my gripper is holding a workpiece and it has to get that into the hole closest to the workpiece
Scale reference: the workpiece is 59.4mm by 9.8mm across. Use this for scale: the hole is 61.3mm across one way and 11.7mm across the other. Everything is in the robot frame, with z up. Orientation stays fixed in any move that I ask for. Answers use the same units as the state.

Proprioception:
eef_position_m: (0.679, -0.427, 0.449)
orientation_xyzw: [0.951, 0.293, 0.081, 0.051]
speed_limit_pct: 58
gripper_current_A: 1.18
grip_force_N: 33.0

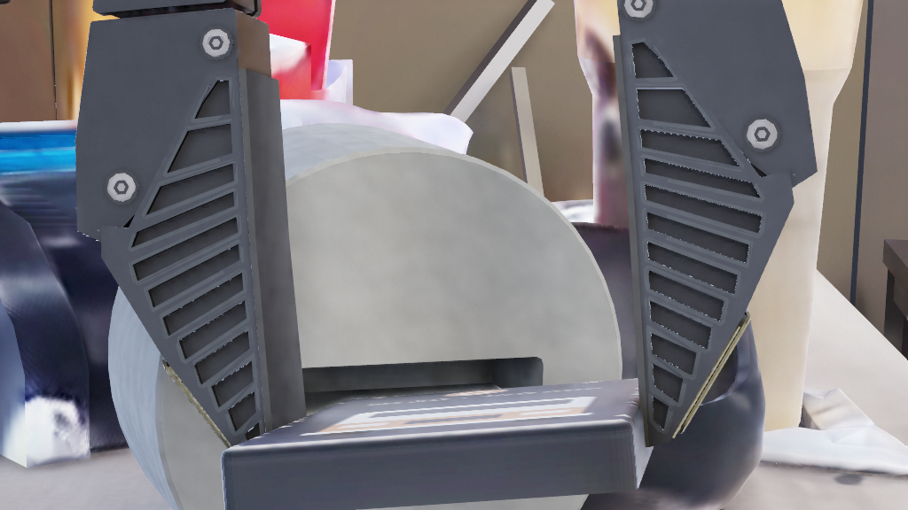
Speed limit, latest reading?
58%

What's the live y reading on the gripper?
-0.427 m

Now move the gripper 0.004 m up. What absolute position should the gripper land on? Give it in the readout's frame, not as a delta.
(0.679, -0.427, 0.453)
